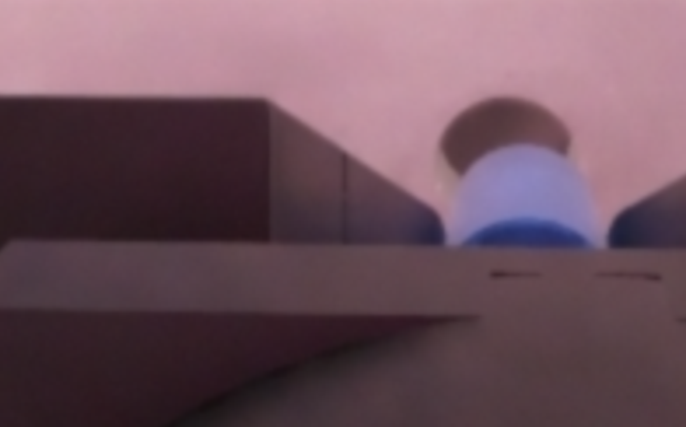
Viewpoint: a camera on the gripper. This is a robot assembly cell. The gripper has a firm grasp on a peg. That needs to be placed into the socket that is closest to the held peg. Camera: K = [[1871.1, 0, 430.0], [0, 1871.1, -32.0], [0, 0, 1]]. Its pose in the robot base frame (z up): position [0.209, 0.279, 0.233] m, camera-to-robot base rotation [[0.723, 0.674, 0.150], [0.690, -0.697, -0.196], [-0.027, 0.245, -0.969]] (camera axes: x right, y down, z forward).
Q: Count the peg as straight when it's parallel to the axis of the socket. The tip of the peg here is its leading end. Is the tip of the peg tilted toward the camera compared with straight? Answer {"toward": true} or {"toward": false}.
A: {"toward": false}
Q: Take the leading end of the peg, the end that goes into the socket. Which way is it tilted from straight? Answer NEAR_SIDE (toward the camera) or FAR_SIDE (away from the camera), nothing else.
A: FAR_SIDE
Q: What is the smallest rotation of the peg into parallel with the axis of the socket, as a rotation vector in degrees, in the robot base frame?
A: [8, 9, 0]
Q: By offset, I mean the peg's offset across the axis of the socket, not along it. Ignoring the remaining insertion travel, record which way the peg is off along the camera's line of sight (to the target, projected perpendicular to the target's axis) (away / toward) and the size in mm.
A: Toward, 1.5 mm
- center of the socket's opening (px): (506, 166)
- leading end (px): (523, 215)
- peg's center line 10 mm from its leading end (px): (524, 231)
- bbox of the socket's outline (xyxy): [434, 98, 576, 232]
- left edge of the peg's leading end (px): (451, 218)
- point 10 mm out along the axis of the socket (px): (507, 196)
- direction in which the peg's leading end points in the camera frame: [0.04, -0.03, 1.00]
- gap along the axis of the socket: 19.9 mm
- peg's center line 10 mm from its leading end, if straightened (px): (525, 251)
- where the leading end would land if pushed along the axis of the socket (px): (520, 154)
